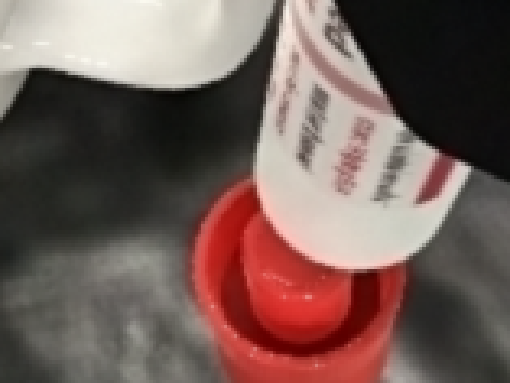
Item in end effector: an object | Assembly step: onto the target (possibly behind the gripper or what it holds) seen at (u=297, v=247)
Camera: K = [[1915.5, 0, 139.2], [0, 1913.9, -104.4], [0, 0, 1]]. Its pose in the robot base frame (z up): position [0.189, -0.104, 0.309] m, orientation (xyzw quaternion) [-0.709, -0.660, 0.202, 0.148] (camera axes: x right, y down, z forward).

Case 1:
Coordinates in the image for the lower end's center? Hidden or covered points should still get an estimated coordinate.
(352,176)

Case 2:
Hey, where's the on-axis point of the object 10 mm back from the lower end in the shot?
(365,139)

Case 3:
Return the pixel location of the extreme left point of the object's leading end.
(254,173)

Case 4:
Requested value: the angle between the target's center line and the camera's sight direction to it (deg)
18.1

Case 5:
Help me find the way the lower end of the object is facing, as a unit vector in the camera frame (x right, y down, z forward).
[-0.01, 0.43, 0.90]

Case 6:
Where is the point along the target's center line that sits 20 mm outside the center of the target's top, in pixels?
(292,165)

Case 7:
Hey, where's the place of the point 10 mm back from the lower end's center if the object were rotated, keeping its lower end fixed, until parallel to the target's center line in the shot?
(353,133)

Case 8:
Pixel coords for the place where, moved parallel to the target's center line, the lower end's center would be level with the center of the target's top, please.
(352,185)

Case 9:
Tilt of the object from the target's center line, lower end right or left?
Left

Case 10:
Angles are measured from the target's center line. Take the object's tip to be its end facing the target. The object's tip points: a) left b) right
a

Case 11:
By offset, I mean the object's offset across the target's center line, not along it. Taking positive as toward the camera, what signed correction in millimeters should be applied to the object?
+5.5 mm

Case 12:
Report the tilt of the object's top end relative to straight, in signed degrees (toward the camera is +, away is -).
+2.8°

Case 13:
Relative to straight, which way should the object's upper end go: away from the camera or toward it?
Its upper end should go away from the camera.

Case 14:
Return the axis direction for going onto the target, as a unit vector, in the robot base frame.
[0.00, 0.00, -1.00]

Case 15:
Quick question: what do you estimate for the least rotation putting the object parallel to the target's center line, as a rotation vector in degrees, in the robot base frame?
[6, -3, 0]

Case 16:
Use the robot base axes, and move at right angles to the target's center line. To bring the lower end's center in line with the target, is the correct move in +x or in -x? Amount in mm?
5.2 mm +x

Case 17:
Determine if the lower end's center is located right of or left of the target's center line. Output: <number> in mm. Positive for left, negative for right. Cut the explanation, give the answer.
-4.8

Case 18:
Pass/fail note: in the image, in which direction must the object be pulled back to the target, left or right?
Left
